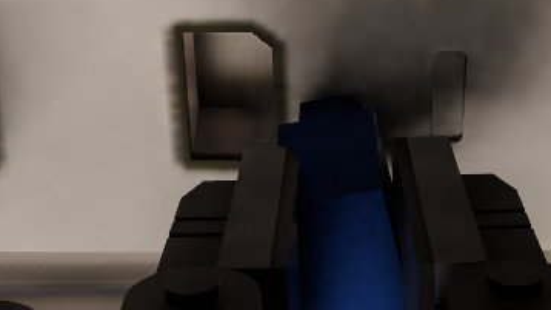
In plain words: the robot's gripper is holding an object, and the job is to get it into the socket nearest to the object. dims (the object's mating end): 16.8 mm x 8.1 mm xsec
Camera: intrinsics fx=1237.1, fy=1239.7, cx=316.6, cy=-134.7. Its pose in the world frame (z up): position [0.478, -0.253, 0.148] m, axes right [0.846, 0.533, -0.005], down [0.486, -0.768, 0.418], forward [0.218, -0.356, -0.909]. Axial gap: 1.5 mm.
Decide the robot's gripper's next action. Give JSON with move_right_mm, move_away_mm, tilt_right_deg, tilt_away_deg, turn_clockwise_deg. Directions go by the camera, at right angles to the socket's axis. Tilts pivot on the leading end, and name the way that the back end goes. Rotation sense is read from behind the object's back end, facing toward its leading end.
{"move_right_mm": -15.0, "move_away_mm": -6.6, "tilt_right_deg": 0, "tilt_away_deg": 5, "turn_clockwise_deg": 12}
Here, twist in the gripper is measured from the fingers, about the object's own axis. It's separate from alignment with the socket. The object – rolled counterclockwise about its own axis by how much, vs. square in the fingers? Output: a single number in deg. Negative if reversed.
11
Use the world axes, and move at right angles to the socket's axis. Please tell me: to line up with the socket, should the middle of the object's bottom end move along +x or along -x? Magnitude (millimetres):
-x, 16.3 mm
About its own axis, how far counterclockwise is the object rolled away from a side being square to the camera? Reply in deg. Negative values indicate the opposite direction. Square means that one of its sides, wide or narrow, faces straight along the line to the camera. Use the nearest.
10
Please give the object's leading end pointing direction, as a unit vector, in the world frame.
[0.04, -0.08, -1.00]
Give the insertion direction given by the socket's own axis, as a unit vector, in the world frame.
[0.00, 0.00, -1.00]
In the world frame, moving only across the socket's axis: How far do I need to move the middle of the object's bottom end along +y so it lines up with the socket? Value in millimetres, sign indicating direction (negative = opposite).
-1.7
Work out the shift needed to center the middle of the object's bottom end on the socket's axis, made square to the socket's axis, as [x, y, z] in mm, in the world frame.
[-16.3, -1.7, 0.0]
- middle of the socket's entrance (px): x=229, y=97
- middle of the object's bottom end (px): x=342, y=151
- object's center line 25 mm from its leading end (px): x=347, y=274
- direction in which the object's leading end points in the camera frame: [0.00, -0.33, 0.94]
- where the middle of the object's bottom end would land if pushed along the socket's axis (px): x=342, y=144
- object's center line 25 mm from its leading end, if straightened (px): x=345, y=290
